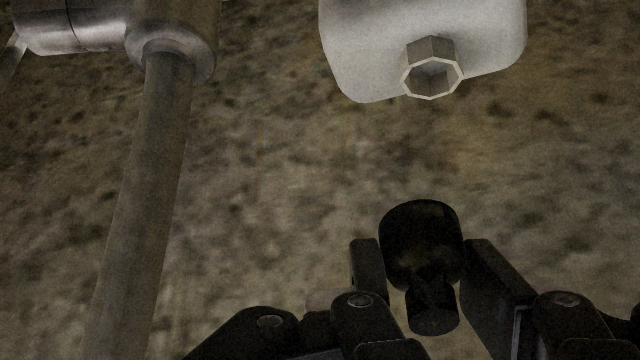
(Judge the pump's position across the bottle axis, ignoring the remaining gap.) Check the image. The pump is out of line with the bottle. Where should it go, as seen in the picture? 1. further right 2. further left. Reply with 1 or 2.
1
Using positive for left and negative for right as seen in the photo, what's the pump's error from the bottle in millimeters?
+9.0 mm
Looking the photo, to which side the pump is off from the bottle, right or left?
Left
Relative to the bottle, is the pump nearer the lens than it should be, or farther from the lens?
Farther
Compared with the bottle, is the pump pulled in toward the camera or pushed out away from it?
Pushed out
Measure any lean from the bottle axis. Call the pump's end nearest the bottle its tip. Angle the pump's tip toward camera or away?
toward
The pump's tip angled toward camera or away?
away
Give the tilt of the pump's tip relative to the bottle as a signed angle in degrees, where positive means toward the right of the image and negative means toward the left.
-3°
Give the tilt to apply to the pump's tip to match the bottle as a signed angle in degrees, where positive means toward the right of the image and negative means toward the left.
+3°
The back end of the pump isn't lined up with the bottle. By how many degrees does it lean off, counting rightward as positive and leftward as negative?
+3°
